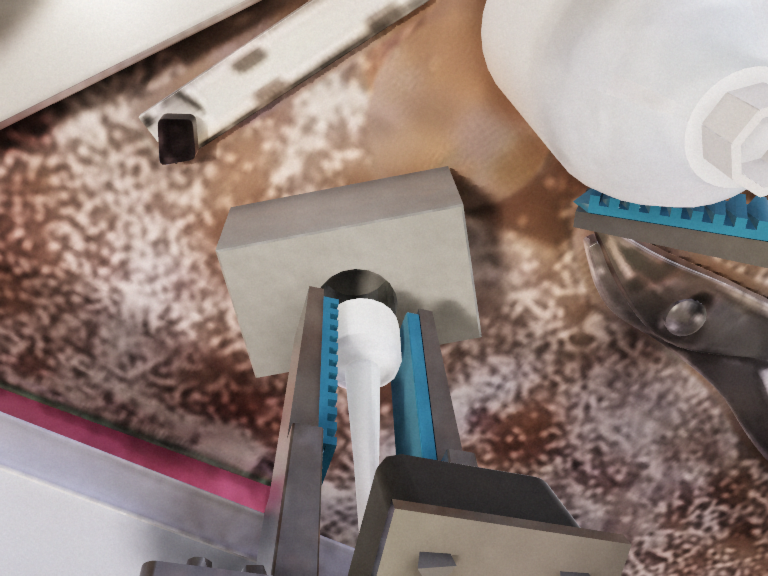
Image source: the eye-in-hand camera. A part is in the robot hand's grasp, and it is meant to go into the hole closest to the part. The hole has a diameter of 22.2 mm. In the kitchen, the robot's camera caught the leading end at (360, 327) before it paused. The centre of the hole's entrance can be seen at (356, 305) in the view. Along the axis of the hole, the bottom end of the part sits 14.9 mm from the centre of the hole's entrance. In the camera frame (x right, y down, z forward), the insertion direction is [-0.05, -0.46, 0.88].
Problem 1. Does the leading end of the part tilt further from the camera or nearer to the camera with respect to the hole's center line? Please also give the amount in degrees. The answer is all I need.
nearer, 10 degrees
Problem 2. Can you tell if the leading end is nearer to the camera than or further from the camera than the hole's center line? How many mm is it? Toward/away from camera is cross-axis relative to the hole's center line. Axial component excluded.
nearer, 2.0 mm
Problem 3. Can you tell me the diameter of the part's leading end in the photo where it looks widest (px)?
76 px
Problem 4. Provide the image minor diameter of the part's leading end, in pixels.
57 px
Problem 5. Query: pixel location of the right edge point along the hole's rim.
(397, 304)
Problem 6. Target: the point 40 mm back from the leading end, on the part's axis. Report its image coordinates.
(366, 451)
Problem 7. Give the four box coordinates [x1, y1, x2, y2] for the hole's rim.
[315, 269, 397, 340]
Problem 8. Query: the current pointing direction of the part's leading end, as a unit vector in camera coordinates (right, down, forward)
[-0.05, -0.61, 0.79]
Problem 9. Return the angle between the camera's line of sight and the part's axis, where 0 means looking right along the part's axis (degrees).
41 degrees
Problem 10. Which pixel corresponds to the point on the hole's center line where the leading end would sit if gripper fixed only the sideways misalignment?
(357, 334)
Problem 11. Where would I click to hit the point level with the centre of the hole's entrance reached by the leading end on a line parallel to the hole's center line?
(359, 299)
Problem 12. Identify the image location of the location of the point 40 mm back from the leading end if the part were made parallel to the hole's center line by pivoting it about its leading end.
(365, 426)
